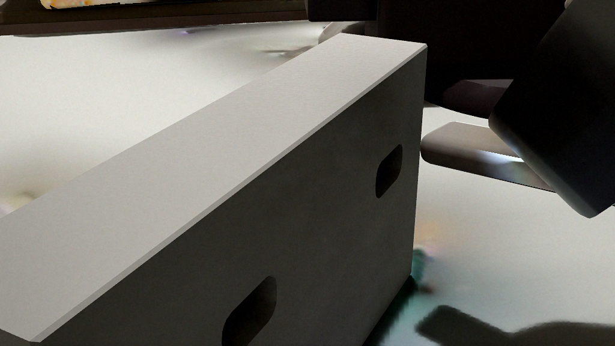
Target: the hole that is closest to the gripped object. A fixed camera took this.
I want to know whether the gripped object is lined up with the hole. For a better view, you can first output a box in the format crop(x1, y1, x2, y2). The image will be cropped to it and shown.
crop(290, 30, 530, 270)
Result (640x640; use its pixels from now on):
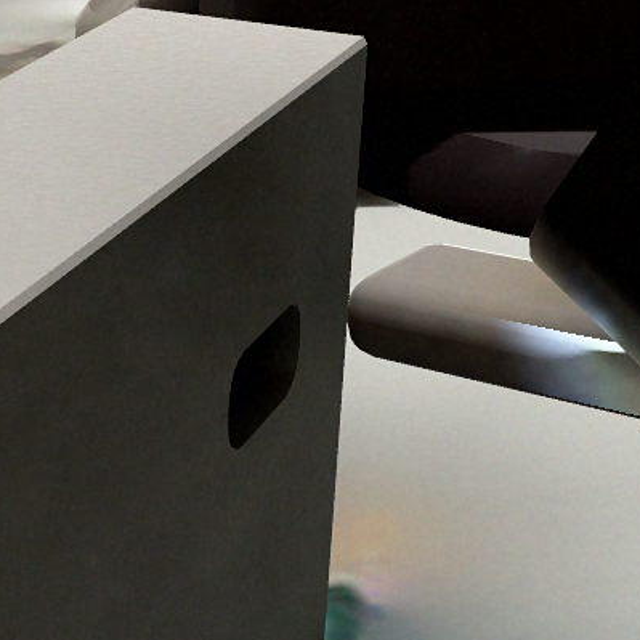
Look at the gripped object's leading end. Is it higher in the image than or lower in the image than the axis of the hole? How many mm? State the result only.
higher, 9.5 mm
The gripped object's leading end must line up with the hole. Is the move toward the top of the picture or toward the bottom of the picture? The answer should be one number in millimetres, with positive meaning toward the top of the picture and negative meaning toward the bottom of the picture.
-9.5
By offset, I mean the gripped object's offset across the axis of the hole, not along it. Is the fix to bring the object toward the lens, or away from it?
Toward the lens, 6.6 mm.
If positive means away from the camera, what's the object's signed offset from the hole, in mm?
+6.6 mm
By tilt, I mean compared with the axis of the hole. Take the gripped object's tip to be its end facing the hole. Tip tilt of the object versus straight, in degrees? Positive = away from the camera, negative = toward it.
+14°
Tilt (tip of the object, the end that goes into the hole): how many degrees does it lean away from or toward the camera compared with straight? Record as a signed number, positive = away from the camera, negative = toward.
14°
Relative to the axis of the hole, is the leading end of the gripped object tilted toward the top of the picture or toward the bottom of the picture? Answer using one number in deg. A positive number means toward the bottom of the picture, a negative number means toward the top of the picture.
-1
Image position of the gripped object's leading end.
(380, 293)
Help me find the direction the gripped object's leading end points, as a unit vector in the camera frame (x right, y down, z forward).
[-0.75, -0.21, 0.63]
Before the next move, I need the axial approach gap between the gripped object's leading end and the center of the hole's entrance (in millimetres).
7.1 mm
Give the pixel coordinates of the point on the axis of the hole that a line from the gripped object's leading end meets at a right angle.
(339, 391)
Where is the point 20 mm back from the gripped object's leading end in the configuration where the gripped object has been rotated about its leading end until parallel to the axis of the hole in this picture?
(598, 334)
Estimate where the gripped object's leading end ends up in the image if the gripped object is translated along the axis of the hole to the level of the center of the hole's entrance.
(308, 279)
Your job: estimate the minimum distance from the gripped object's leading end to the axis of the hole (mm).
11.6 mm
